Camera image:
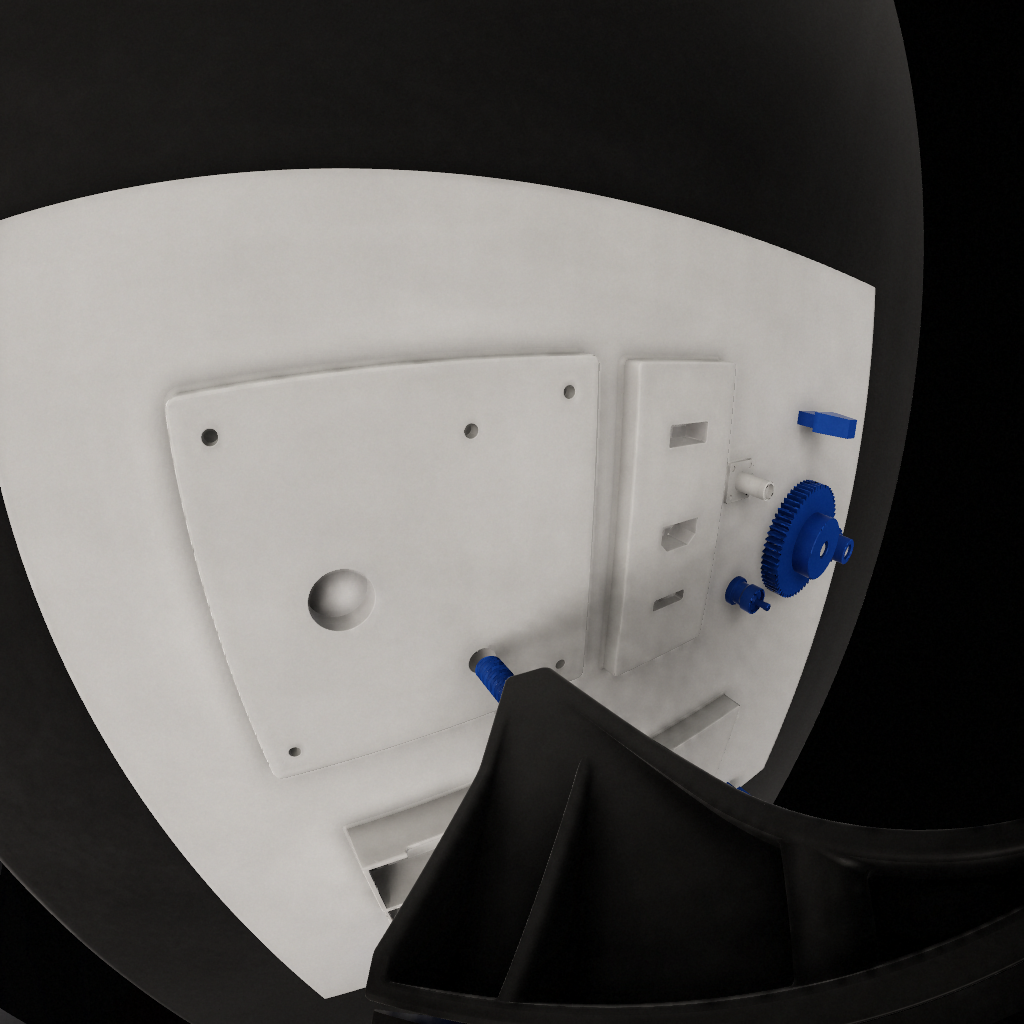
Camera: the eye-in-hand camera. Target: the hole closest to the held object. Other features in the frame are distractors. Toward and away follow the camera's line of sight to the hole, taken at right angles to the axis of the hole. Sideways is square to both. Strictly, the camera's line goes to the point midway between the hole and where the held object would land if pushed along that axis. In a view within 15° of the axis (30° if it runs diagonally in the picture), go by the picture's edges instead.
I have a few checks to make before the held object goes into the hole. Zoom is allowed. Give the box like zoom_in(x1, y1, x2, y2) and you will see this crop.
zoom_in(410, 600, 510, 700)
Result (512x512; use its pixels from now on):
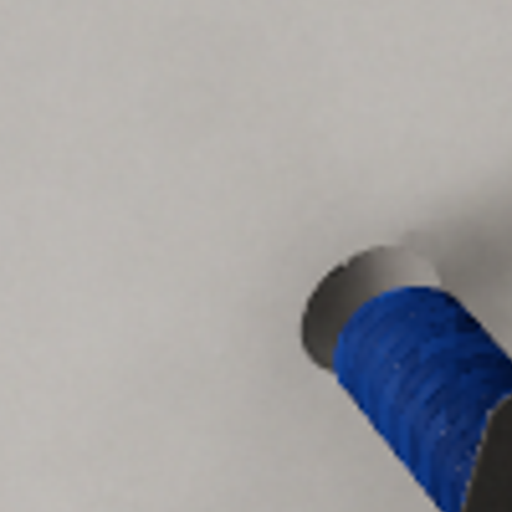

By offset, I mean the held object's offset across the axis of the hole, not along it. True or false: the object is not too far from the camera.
True

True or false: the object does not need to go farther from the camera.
False

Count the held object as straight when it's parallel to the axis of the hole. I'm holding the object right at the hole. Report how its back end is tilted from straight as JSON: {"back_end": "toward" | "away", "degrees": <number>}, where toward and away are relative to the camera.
{"back_end": "toward", "degrees": 7}

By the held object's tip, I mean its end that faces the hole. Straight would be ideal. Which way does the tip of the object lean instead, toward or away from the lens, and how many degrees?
Away from the lens, 7°
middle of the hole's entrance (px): (371, 312)
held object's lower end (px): (400, 343)
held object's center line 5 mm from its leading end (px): (437, 388)
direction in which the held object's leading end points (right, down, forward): [-0.43, -0.22, 0.87]

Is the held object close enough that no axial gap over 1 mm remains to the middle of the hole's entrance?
no
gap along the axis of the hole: 8.8 mm
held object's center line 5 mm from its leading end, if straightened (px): (443, 393)
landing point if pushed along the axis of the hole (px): (330, 261)
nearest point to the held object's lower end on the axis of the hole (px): (442, 394)
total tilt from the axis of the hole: 7°
